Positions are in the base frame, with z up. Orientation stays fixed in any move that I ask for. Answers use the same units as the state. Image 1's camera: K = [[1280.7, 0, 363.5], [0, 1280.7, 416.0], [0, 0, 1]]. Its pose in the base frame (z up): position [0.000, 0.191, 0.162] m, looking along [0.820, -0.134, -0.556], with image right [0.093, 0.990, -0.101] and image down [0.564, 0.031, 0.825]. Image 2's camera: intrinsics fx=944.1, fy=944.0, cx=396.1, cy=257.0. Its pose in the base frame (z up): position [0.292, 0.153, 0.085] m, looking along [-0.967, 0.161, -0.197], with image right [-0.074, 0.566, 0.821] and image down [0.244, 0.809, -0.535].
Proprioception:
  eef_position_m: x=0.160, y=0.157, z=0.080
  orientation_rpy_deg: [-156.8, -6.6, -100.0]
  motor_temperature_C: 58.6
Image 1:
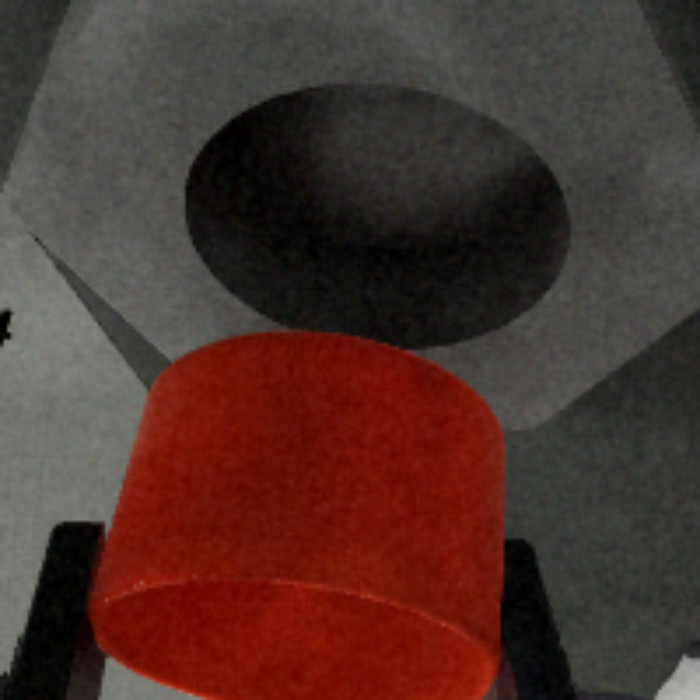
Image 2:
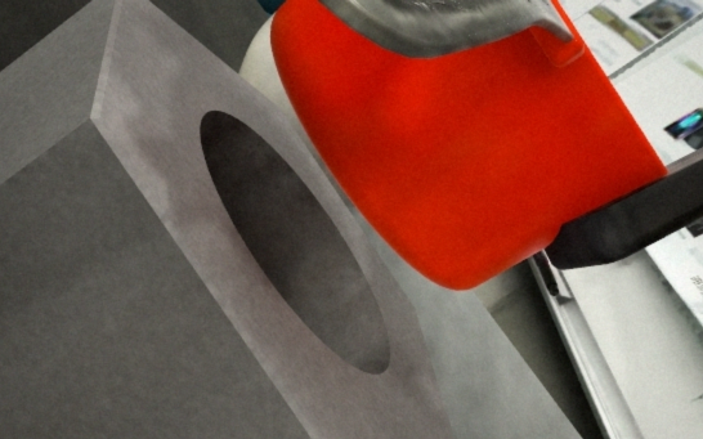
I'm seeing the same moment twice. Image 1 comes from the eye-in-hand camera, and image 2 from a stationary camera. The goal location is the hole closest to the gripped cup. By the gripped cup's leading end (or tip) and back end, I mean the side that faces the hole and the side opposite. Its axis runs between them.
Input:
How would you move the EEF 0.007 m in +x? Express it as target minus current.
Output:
x=0.007, y=0.000, z=0.000
